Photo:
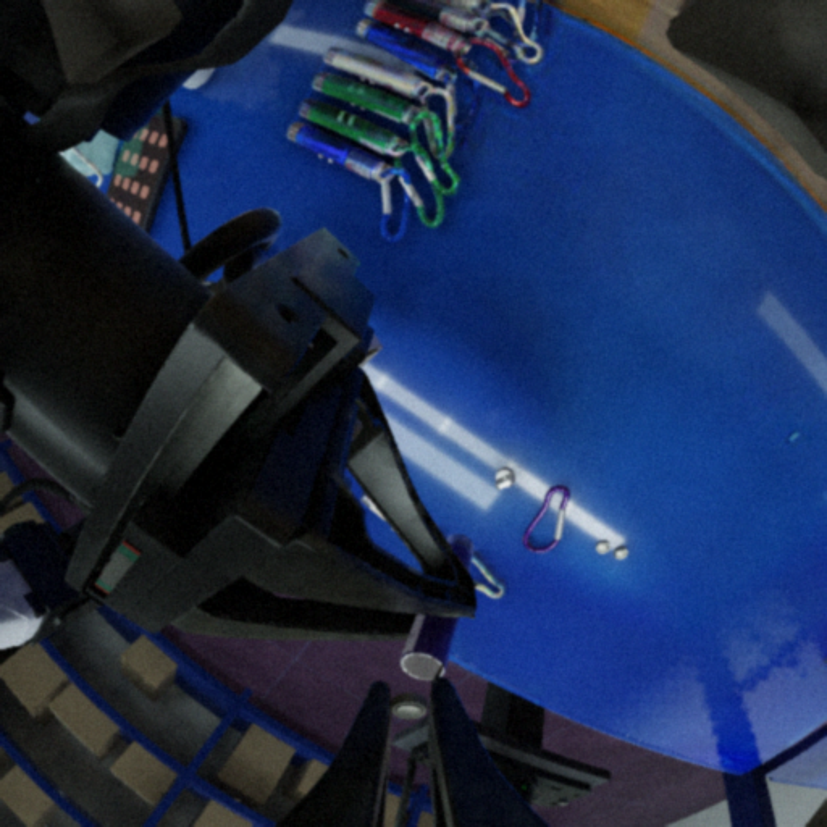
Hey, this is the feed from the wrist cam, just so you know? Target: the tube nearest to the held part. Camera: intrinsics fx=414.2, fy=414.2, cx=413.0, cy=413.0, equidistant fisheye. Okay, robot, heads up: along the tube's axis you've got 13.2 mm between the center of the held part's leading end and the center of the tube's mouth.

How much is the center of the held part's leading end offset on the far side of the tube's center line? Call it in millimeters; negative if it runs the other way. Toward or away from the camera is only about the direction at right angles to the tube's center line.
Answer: -1

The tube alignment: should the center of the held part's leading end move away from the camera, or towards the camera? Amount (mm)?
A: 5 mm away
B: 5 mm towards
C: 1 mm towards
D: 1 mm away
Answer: D

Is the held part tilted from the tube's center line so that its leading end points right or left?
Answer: left

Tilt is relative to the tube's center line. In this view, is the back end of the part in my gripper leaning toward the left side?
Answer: No

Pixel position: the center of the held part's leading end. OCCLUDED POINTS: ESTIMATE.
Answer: (409, 701)

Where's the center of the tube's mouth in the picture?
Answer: (422, 667)

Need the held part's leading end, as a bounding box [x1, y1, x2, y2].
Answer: [391, 691, 427, 710]

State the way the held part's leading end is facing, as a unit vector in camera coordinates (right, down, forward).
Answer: [0.01, -0.27, 0.96]

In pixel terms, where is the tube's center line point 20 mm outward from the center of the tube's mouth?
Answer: (401, 725)

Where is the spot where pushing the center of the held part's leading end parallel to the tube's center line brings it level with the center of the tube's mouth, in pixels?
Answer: (422, 663)
